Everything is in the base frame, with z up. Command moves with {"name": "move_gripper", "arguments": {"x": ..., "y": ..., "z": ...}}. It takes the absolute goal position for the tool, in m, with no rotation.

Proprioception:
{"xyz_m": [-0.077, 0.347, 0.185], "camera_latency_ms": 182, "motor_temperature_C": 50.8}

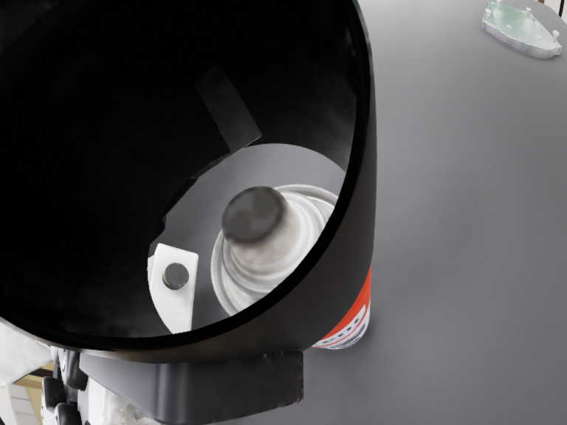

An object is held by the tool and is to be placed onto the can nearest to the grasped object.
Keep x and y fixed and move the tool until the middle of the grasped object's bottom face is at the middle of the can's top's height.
{"name": "move_gripper", "arguments": {"x": -0.077, "y": 0.347, "z": 0.182}}
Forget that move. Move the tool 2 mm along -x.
{"name": "move_gripper", "arguments": {"x": -0.079, "y": 0.347, "z": 0.185}}
